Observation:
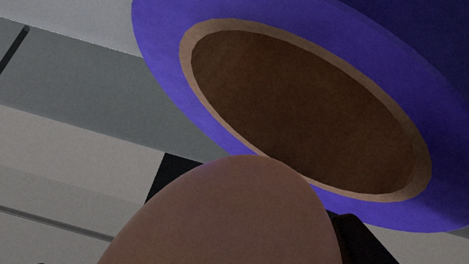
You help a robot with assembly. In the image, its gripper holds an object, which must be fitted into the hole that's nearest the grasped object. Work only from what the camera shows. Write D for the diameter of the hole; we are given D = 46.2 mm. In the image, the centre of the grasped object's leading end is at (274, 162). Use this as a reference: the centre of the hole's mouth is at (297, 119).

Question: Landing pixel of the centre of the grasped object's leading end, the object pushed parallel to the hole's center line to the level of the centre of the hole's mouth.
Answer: (299, 122)
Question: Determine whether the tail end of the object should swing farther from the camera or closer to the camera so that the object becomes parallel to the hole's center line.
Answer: closer
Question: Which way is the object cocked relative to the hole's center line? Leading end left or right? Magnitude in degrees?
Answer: left, 10°
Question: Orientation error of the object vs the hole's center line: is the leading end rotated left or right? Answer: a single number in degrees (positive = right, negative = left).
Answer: -10
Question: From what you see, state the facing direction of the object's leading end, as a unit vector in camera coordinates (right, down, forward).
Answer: [0.35, -0.86, 0.37]
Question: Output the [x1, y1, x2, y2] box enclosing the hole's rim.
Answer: [191, 30, 416, 194]
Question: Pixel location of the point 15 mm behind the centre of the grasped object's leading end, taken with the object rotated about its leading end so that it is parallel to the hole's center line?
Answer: (231, 233)
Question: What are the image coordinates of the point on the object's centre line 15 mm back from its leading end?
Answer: (244, 241)
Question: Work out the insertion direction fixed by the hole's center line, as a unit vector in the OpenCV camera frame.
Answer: [0.50, -0.76, 0.41]
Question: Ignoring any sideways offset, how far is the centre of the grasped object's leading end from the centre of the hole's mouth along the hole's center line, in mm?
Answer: 9 mm
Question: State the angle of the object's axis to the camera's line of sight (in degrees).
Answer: 72°
